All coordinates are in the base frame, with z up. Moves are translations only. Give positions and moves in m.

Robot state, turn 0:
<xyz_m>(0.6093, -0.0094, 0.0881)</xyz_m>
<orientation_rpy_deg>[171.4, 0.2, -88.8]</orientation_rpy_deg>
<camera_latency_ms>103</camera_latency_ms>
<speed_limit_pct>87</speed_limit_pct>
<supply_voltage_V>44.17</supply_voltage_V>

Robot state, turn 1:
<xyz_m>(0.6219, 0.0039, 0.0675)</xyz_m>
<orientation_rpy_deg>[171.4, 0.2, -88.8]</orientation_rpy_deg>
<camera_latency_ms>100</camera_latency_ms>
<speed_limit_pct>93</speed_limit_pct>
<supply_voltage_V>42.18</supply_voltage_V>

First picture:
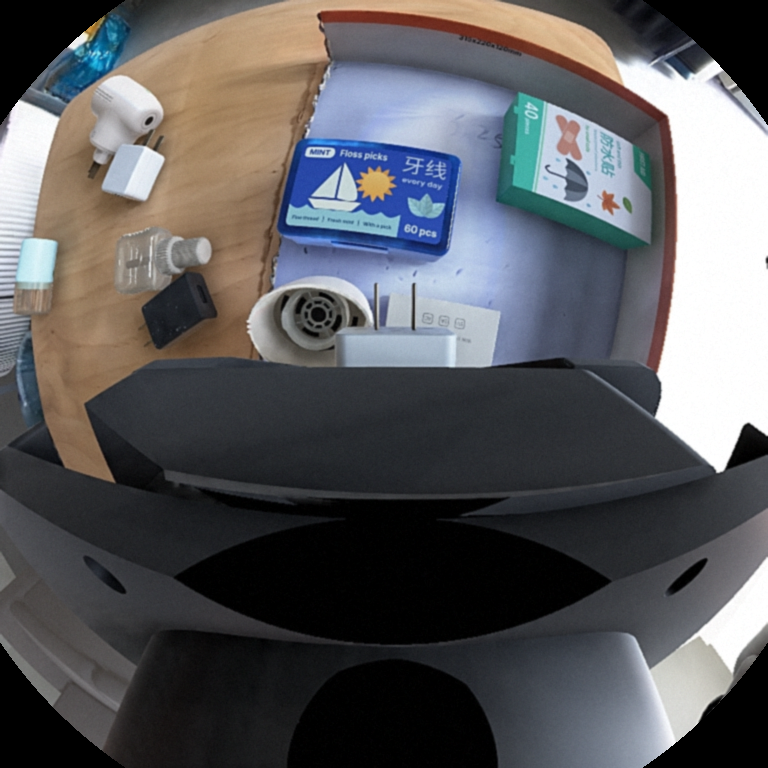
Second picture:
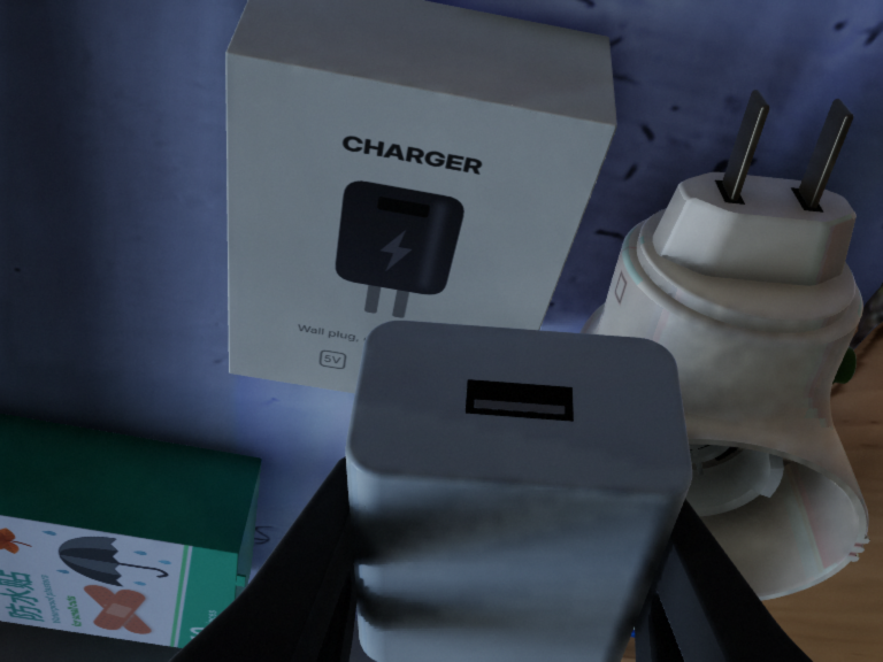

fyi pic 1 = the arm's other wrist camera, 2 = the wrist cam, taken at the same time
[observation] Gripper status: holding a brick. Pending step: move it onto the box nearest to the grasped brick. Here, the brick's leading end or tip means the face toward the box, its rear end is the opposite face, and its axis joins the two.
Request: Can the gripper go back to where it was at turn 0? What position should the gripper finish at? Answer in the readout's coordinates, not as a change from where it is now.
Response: (0.6093, -0.0094, 0.0881)
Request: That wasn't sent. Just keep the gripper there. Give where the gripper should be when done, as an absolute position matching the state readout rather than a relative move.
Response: (0.6219, 0.0039, 0.0675)
